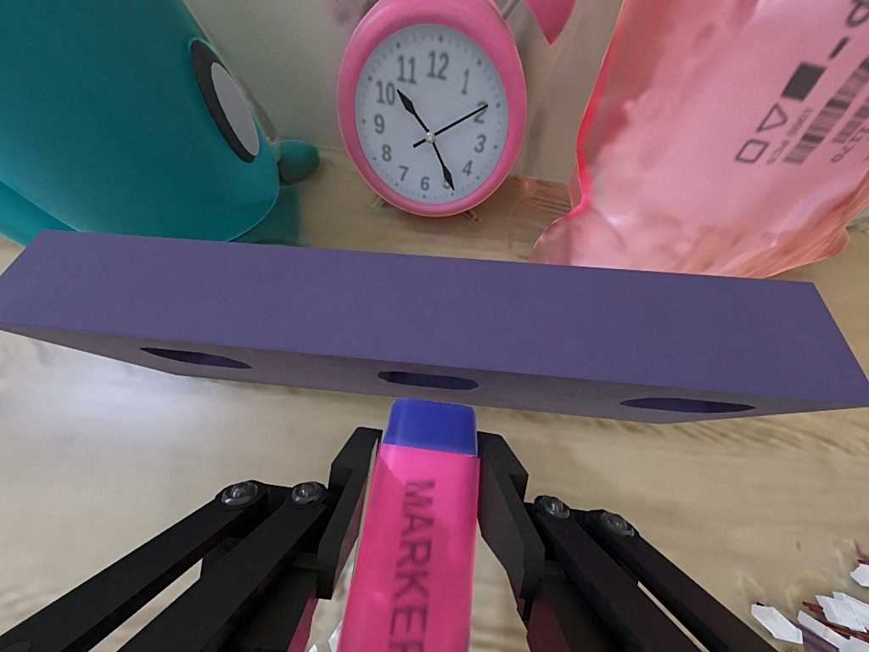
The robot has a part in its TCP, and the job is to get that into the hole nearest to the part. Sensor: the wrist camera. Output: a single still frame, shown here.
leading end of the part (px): (434, 406)
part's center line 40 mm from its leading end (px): (412, 602)
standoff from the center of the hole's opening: 6.7 mm
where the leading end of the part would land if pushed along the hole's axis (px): (436, 382)
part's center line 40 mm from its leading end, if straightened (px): (415, 596)

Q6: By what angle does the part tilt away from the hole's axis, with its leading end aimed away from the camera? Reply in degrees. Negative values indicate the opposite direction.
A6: 4
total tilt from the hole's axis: 4°
